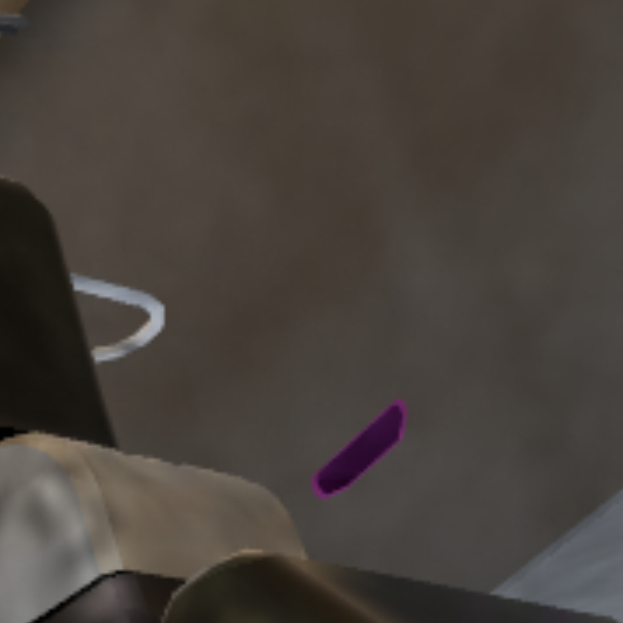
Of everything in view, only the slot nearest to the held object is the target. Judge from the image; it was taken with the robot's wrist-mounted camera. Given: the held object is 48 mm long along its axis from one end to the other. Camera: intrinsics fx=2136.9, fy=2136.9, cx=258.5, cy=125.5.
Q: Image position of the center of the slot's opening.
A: (360, 453)
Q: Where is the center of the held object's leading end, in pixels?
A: (146, 340)
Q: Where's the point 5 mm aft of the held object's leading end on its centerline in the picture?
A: (98, 327)
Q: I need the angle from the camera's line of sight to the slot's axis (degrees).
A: 46.4 degrees
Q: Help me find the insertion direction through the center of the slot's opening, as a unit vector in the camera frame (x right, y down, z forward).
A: [0.75, 0.14, 0.64]
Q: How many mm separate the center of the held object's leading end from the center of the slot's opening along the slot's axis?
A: 28.1 mm
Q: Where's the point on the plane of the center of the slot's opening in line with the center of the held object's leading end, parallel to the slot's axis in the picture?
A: (415, 366)
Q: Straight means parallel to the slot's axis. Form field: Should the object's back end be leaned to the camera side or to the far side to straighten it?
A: The back end should be leaned 7.0° to the far side.
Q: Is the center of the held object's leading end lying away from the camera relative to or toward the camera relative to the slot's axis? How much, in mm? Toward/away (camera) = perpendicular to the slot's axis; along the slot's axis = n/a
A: toward, 5.7 mm
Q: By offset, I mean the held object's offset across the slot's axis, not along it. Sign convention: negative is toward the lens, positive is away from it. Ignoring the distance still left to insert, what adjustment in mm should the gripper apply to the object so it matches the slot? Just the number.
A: 5.7
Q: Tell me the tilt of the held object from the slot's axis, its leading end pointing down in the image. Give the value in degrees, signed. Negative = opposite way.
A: 6.5
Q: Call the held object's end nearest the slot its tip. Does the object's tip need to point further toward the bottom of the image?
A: No
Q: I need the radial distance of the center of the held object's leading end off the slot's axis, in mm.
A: 9.5 mm
